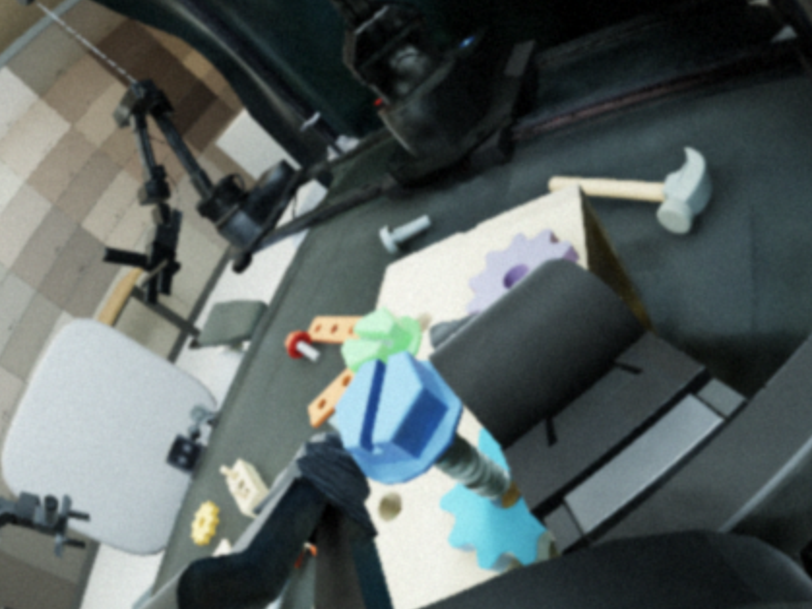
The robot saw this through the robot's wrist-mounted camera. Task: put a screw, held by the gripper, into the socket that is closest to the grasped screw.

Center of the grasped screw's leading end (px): (496, 483)
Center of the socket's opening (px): (505, 489)
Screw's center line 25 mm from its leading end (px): (454, 454)
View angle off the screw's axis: 35°
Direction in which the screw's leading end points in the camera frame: [0.52, 0.56, 0.65]
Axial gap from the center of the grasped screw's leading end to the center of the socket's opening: 6 mm
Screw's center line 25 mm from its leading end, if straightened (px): (450, 457)
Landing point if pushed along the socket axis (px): (505, 489)
